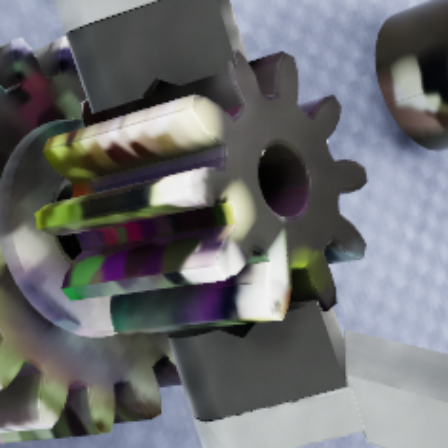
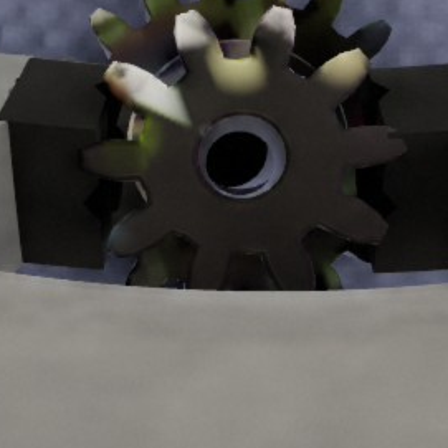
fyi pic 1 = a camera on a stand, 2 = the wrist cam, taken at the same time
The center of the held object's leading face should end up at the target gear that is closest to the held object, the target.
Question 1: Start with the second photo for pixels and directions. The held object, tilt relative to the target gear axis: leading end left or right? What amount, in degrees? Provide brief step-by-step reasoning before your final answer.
Leading end at (239, 163)
20 mm back along its center line: (241, 158)
If it were straight, that would be at (254, 159)
The difference has a component of 13.1 px left
At about 10.49 px/mm, that's 13.1 / 10.49 = 1.2 mm
Its rear end leans asin(1.2 / 20) = 3° that way, so its leading end points right
So: Right, 3°
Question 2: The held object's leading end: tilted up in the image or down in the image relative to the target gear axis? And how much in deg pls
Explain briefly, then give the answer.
Leading end at (239, 163)
20 mm back along its center line: (241, 158)
If it were straight, that would be at (254, 159)
The difference has a component of 1.2 px up in the image
At about 9.87 px/mm, that's 1.2 / 9.87 = 0.1 mm
Its rear end leans asin(0.1 / 20) = 0° that way
So: 0°
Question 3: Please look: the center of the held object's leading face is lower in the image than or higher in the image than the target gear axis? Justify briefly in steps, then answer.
Leading end at (239, 163), target gear at (240, 142)
Gap along the axis ≈ 3.2 mm
Pushed straight on, it lands at (237, 163)
Its miss has a component of 21.0 px down in the image
Scale that way ≈ 7.76 px/mm
Offset = 21.0 / 7.76 = 2.7 mm
So: Lower
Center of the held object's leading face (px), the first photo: (128, 212)
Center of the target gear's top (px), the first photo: (96, 222)
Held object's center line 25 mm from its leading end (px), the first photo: (285, 180)
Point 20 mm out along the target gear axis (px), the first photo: (210, 188)
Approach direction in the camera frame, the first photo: [-0.61, 0.27, 0.74]
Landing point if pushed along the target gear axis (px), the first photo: (112, 218)
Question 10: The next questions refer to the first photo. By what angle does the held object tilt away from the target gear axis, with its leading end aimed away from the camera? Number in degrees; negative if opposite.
0
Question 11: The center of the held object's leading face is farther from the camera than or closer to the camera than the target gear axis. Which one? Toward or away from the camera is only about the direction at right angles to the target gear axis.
Farther
